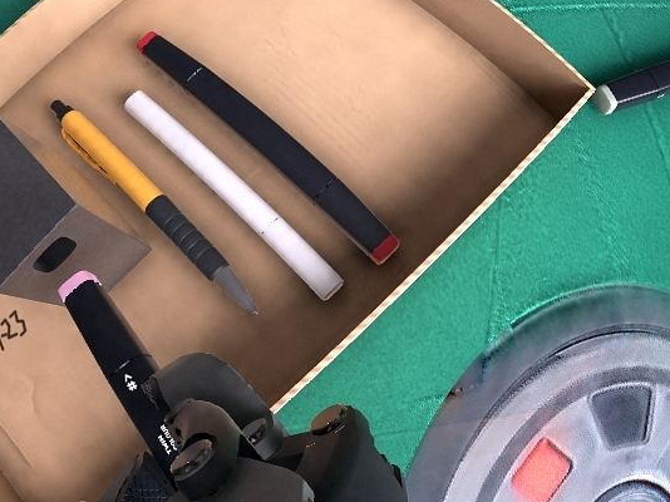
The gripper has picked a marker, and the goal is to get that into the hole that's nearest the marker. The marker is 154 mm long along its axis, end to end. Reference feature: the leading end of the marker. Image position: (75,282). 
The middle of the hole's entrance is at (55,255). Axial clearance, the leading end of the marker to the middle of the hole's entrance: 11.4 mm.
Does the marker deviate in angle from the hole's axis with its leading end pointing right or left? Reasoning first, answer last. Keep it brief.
Leading end at (75,282)
50 mm back along its center line: (151,402)
If it were straight, that would be at (168,393)
The difference has a component of 18.3 px left
At about 3.15 px/mm, that's 18.3 / 3.15 = 5.8 mm
Its rear end leans asin(5.8 / 50) = 7° that way, so its leading end points right
Final answer: right

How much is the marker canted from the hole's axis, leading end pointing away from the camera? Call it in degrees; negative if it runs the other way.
+4

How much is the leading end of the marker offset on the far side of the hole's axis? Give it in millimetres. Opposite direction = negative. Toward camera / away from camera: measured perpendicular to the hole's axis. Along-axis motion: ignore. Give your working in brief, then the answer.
Leading end at (75,282), hole at (55,255)
Gap along the axis ≈ 11.4 mm
Pushed straight in, it lands at (57,259)
Its miss has a component of 4.4 px away from the camera
Scale that way ≈ 1.28 px/mm
Offset = 4.4 / 1.28 = 3.4 mm
Final answer: +3.4
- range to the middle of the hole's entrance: 19.9 cm
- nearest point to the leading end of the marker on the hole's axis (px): (74,278)
